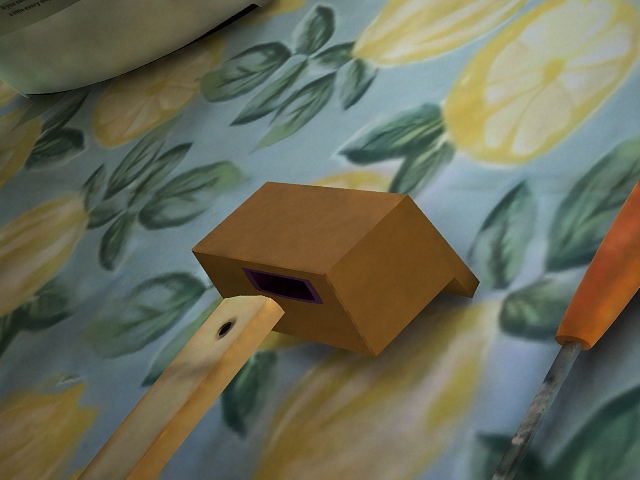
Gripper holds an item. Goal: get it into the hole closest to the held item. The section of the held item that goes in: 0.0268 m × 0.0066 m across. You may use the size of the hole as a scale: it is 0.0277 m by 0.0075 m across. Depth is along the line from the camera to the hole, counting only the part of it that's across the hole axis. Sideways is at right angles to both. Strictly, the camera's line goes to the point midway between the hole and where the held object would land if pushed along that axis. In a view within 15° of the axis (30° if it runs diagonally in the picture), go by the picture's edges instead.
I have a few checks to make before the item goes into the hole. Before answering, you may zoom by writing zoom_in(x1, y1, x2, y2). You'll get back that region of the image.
zoom_in(50, 170, 360, 480)
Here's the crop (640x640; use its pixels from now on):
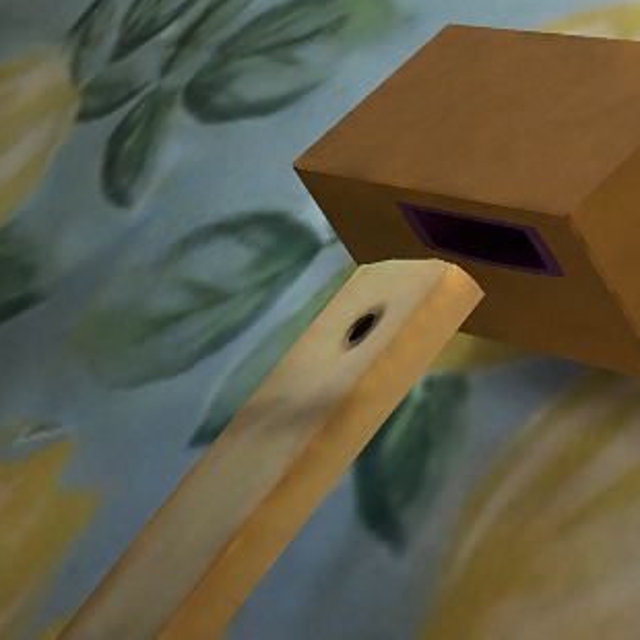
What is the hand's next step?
Tilt the item's back end 7° toward the top of the picture, pivoting on its leading end. Twist it 7° clockwise, as seen from its back end. Shift the item 2 mm toward the bottom of the picture and 1 mm nearer to the camera. Then slide it straight in.
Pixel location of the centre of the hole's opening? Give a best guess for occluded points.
(479, 240)
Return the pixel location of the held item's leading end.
(429, 271)
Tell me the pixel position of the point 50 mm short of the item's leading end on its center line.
(197, 560)
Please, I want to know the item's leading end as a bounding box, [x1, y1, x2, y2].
[374, 254, 485, 287]
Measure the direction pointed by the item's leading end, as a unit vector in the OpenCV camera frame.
[0.57, -0.71, 0.41]
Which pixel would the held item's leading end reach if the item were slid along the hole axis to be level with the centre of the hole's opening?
(469, 233)
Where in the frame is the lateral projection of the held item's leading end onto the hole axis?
(439, 278)
